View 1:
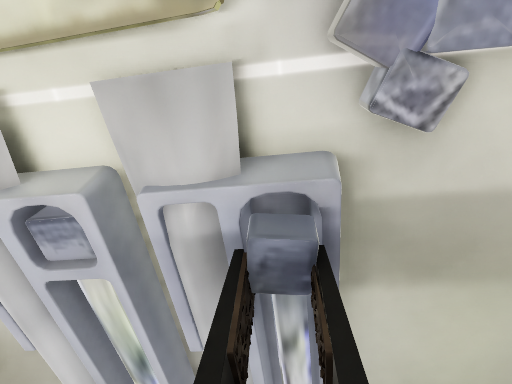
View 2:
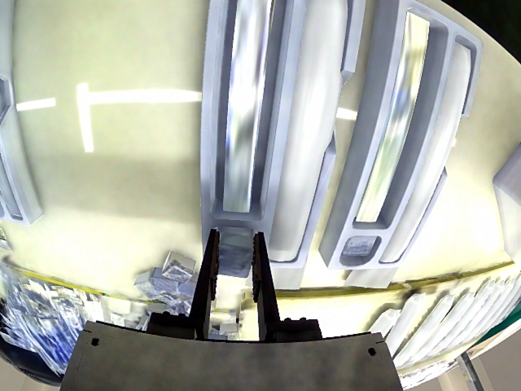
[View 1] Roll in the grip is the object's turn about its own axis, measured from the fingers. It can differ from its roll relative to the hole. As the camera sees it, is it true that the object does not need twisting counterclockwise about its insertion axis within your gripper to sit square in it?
No

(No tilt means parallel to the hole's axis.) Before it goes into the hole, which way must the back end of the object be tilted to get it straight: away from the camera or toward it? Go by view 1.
The back end must be tilted 4° toward the camera.
